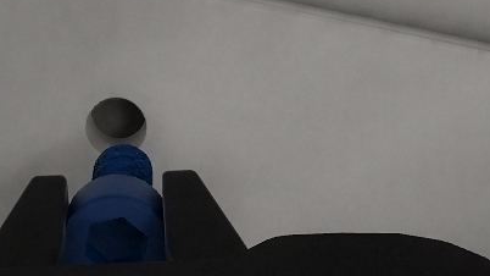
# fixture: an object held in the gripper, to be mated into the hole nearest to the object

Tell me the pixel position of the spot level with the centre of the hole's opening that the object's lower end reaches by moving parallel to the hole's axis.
x=126, y=144
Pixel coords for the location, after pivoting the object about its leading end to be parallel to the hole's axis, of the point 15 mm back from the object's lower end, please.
x=119, y=197
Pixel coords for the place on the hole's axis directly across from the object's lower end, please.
x=111, y=152
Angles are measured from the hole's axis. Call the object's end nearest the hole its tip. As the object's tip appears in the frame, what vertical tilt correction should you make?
Tip tilted down
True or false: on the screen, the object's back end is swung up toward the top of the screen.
False
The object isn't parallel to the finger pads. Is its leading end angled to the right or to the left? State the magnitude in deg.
1.8° right
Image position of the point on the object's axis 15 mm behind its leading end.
x=119, y=207
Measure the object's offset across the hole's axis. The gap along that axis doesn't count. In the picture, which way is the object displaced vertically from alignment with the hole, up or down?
Down
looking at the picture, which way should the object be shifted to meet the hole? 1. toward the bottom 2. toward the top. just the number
2
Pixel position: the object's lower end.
x=123, y=171
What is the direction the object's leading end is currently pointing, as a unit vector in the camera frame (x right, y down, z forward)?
[0.00, -0.24, 0.97]
